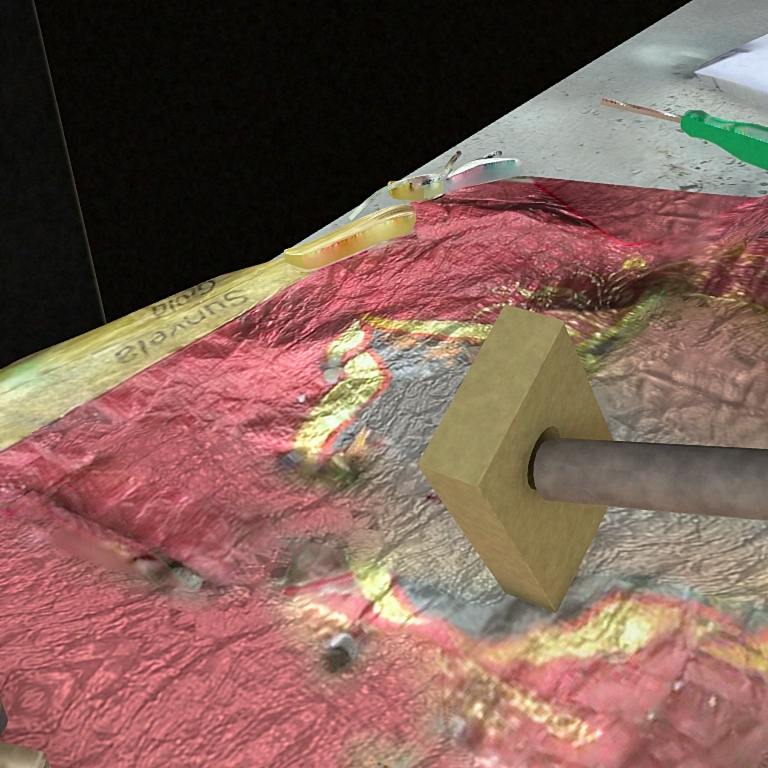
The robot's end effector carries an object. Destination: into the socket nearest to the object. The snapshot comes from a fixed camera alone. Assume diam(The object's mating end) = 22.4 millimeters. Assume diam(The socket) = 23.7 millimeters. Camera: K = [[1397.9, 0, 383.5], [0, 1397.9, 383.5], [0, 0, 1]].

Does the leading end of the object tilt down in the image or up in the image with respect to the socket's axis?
Down
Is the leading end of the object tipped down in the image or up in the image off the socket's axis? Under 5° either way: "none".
Down
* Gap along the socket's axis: 6 mm
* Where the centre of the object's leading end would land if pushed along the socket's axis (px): x=536, y=464
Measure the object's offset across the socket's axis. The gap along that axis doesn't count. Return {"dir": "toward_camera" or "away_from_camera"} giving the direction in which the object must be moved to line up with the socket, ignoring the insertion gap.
{"dir": "away_from_camera"}
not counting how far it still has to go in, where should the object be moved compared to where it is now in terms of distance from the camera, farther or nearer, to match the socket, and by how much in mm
farther, 4 mm
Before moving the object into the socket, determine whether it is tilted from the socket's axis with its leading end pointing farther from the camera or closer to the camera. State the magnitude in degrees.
Farther, 11.6°
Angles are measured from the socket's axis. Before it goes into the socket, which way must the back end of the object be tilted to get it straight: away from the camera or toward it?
The back end must be tilted 11.6° away from the camera.
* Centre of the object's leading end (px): x=551, y=469
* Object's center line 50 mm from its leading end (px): x=680, y=478
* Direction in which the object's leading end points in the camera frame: [-0.76, -0.02, 0.65]
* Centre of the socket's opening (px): x=543, y=457
